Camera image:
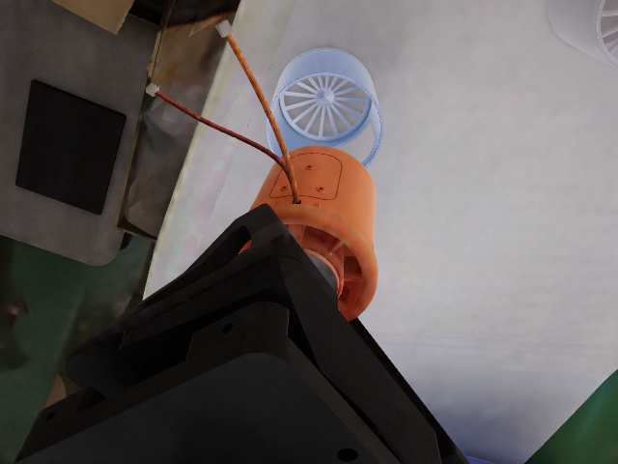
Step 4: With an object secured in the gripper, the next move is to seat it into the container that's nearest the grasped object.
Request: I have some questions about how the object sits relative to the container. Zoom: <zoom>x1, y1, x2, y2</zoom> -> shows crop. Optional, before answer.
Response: <zoom>170, 0, 490, 320</zoom>
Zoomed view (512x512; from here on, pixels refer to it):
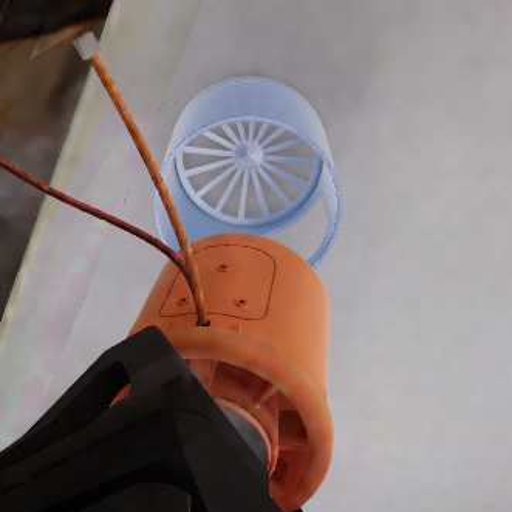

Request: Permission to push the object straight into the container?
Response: No. Tilt the object's tail end 7.3° right and 5.7° towards the camera, pivoting on its leading end. Shift the object 1 mm right and 18 mm towards the camera. Then push it straight in.

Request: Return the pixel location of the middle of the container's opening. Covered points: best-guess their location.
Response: (247, 210)

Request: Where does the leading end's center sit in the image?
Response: (240, 311)

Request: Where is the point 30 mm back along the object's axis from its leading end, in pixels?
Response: (223, 375)

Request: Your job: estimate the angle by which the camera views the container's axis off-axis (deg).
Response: 20.9°

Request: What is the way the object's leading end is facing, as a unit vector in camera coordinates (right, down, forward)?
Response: [0.16, -0.59, 0.79]

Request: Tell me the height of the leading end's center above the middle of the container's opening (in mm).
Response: 31 mm

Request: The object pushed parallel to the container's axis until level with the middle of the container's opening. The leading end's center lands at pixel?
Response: (242, 265)
